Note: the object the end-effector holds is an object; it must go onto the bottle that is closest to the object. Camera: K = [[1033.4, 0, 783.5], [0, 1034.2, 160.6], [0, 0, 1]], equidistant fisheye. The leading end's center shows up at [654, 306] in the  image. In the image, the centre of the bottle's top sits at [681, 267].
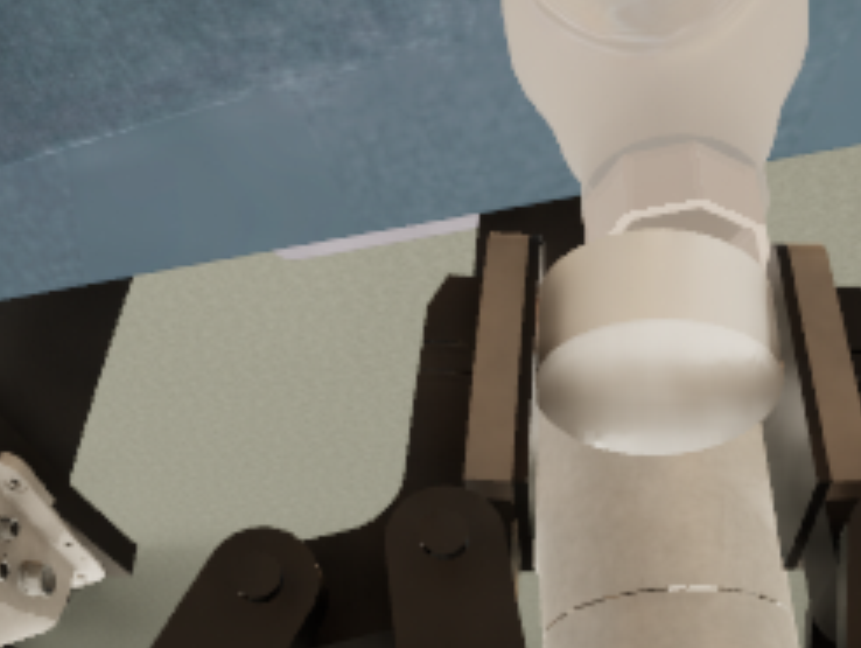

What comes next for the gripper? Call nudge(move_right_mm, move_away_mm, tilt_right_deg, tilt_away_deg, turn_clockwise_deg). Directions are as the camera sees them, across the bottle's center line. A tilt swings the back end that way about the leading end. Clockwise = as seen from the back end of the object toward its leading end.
nudge(3.9, -2.0, 2, -3, 0)
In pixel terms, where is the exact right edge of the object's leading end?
[772, 298]
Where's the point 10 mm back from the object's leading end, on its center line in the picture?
[657, 371]
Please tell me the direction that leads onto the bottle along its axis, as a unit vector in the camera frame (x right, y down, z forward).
[-0.15, -0.66, 0.73]
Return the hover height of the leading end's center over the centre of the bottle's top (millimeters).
4
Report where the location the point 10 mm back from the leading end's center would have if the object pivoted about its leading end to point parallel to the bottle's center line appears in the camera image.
[660, 369]
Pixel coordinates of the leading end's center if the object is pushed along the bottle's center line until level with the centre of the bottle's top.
[652, 281]
